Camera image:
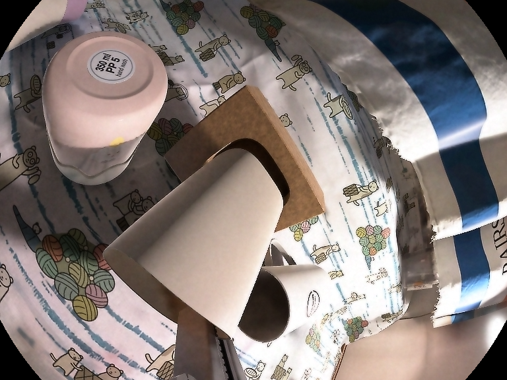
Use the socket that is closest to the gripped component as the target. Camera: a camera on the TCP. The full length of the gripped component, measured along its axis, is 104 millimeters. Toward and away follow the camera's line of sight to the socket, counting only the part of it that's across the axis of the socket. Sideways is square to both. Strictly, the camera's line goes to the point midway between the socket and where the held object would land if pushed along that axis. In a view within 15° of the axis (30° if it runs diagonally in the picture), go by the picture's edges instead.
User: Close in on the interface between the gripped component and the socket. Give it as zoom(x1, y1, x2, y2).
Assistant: zoom(130, 60, 430, 360)
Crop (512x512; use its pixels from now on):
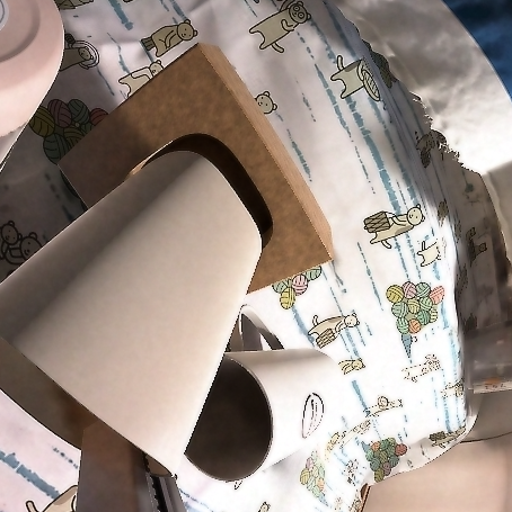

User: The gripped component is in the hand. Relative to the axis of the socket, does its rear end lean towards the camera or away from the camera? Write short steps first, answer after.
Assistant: Leading end at (185, 223)
50 mm back along its center line: (132, 292)
If it were straight, that would be at (139, 284)
The difference has a component of 12.0 px away from the camera
At about 1.83 px/mm, that's 12.0 / 1.83 = 6.6 mm
Its rear end leans asin(6.6 / 50) = 8° that way, so its leading end points towards the camera
Answer: away

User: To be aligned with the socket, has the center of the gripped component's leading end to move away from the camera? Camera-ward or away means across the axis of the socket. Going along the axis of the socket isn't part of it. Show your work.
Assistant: Leading end at (185, 223), socket at (192, 212)
Gap along the axis ≈ 5.1 mm
Pushed straight in, it lands at (188, 218)
Its miss has a component of 6.8 px away from the camera
Scale that way ≈ 1.75 px/mm
Offset = 6.8 / 1.75 = 3.9 mm
Answer: no

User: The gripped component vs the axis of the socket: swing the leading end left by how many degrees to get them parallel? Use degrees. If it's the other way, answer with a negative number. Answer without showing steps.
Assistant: 1
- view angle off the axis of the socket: 31°
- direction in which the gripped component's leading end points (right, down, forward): [0.34, -0.52, 0.79]
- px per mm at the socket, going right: 2.1
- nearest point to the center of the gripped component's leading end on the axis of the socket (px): (189, 217)
